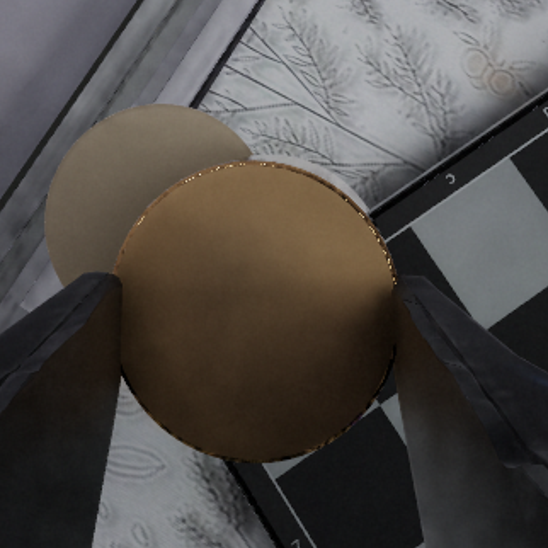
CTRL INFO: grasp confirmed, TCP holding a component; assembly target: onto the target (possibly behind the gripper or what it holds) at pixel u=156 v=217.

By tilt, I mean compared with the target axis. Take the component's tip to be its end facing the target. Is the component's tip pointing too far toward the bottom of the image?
No
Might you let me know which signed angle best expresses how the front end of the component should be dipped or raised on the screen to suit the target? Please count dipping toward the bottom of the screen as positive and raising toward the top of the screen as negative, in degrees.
+5°
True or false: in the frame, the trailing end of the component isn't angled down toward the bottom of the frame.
False
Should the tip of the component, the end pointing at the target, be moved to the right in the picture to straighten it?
No
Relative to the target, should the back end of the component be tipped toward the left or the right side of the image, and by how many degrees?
Toward the right side, 3 degrees
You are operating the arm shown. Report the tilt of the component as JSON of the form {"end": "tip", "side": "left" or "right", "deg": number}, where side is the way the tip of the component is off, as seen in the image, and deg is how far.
{"end": "tip", "side": "right", "deg": 3}
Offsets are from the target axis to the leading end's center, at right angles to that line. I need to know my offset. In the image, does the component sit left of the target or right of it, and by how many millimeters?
Right of it, 21 mm
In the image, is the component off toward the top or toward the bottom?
Bottom
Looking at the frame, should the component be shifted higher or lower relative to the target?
Higher
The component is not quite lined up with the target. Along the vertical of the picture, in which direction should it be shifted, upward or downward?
Upward
